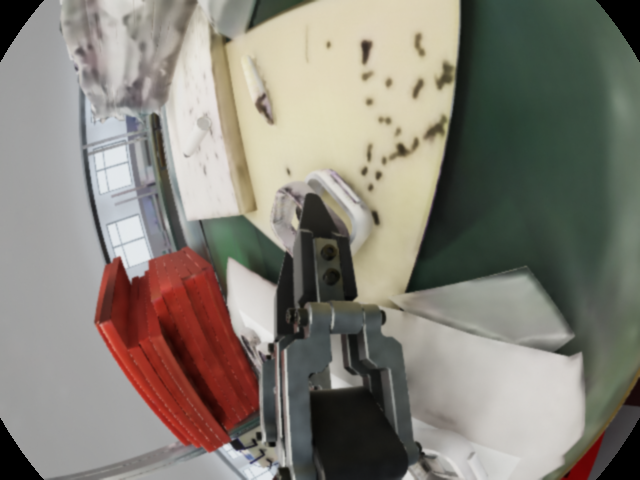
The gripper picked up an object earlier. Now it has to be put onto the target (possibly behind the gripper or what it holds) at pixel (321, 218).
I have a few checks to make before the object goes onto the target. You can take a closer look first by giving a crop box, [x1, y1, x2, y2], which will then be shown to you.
[250, 140, 410, 300]
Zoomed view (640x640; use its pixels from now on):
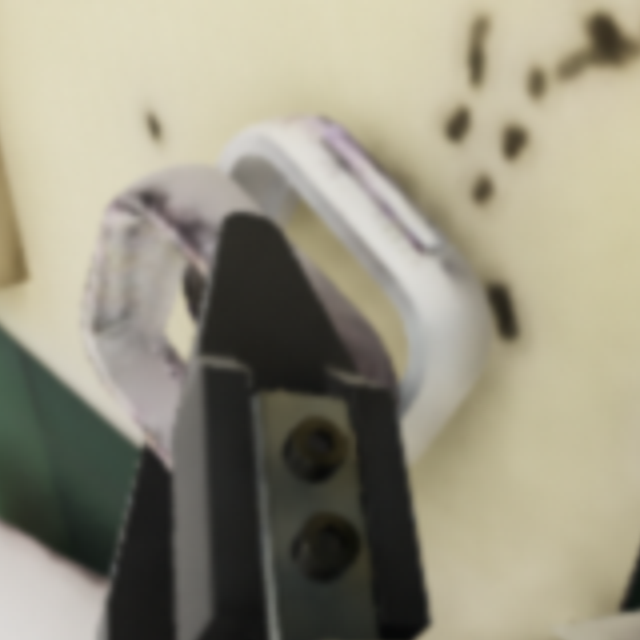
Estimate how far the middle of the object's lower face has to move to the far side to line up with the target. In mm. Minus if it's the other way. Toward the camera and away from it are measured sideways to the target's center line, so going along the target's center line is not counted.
-4.3
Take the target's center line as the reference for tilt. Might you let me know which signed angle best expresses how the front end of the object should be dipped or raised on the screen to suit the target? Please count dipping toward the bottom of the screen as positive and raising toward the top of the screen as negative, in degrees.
+7°
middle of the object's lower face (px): (250, 346)
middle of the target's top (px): (287, 315)
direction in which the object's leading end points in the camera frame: [0.71, -0.41, 0.58]
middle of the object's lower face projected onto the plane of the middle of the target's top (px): (276, 337)
